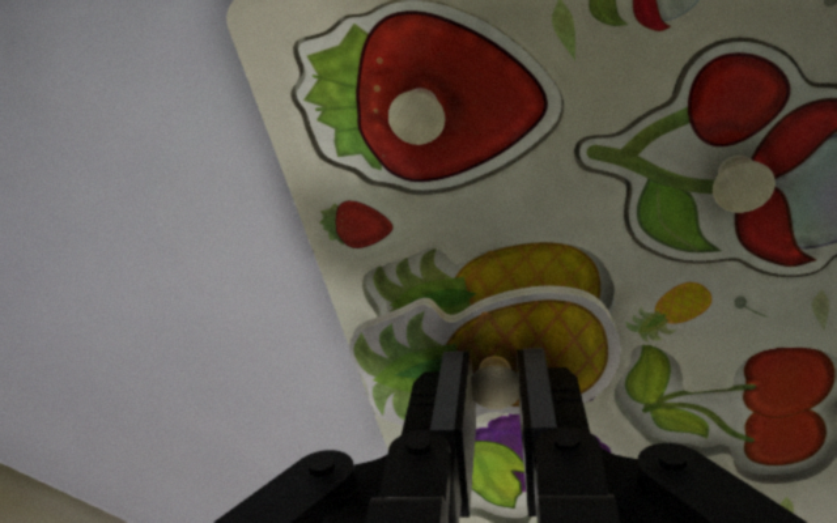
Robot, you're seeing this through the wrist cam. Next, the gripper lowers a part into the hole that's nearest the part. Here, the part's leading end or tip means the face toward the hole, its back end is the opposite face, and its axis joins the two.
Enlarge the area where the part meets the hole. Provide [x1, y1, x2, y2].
[290, 93, 720, 523]
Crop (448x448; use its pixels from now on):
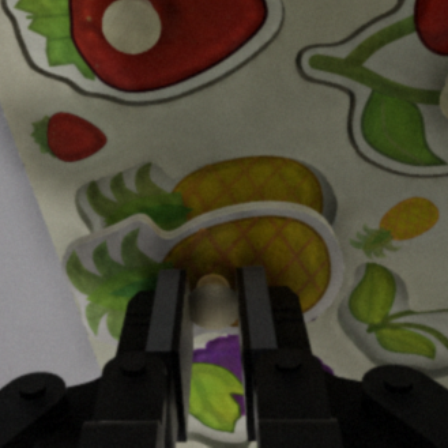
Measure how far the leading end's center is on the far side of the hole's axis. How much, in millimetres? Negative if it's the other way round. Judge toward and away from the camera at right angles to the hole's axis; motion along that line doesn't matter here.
-0.1
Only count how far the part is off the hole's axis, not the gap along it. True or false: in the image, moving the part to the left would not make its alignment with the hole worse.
True
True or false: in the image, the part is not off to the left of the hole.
True
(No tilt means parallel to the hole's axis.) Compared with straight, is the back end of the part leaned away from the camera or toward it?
Toward the camera
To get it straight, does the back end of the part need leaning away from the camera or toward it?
Away from the camera
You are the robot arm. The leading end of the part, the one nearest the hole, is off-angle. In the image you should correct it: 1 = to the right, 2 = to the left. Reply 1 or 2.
1
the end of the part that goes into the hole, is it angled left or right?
left
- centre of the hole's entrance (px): (205, 219)
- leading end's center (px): (202, 270)
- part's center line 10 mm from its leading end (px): (202, 294)
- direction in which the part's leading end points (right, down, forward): [0.09, -0.46, 0.88]
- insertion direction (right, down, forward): [0.15, -0.57, 0.80]
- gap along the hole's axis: 20.4 mm
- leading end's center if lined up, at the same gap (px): (199, 270)
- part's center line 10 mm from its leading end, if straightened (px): (199, 299)
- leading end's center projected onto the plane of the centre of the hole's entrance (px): (208, 219)
